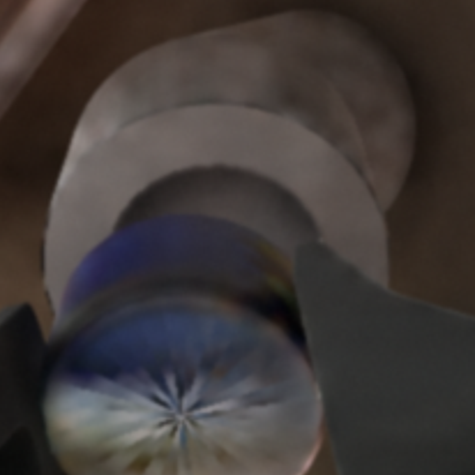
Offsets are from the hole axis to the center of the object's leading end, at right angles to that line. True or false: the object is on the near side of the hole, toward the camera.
True

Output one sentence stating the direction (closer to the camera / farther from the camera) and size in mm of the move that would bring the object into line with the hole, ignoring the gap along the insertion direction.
Move it 7.9 mm farther from the camera.

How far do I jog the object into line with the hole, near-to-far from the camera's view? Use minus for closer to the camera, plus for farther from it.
+7.9 mm

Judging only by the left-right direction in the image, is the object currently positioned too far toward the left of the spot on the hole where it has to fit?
Yes

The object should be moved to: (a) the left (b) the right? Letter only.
b

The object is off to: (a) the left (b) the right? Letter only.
a
